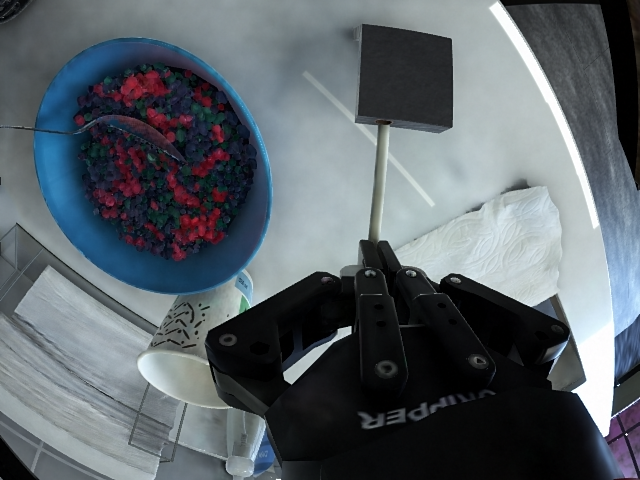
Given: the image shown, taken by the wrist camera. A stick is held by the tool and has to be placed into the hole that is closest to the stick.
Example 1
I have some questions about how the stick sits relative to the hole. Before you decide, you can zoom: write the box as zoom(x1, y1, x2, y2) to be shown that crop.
zoom(320, 90, 420, 190)
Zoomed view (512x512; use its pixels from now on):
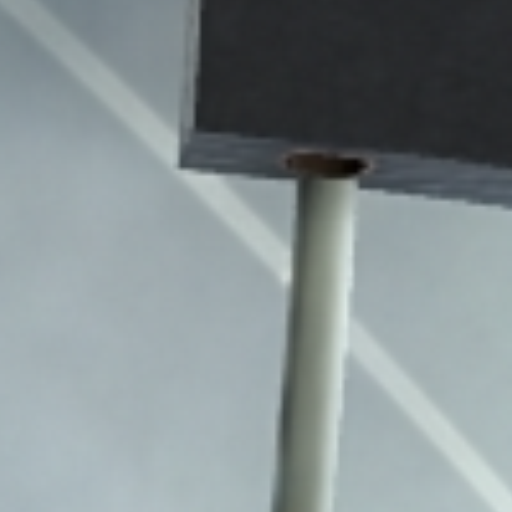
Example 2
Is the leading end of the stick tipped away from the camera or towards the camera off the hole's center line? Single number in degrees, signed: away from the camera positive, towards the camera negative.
-14
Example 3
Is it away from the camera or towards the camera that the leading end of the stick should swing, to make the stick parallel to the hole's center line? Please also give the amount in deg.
away, 14°
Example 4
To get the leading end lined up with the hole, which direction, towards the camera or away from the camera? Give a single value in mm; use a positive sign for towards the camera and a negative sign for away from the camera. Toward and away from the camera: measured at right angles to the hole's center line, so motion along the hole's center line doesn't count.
1.8
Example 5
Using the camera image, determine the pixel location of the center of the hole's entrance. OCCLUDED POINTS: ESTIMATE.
(326, 163)
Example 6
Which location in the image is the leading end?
(327, 174)
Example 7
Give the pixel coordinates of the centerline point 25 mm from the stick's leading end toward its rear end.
(307, 428)
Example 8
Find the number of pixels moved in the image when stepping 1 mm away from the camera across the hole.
2.3
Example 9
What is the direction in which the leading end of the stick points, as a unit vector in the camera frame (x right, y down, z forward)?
[0.03, -0.92, -0.40]
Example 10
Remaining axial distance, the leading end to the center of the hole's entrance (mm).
0.6 mm
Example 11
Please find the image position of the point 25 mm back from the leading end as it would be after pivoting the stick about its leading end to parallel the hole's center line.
(311, 433)
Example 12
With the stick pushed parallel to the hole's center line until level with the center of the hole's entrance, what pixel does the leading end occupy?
(327, 168)
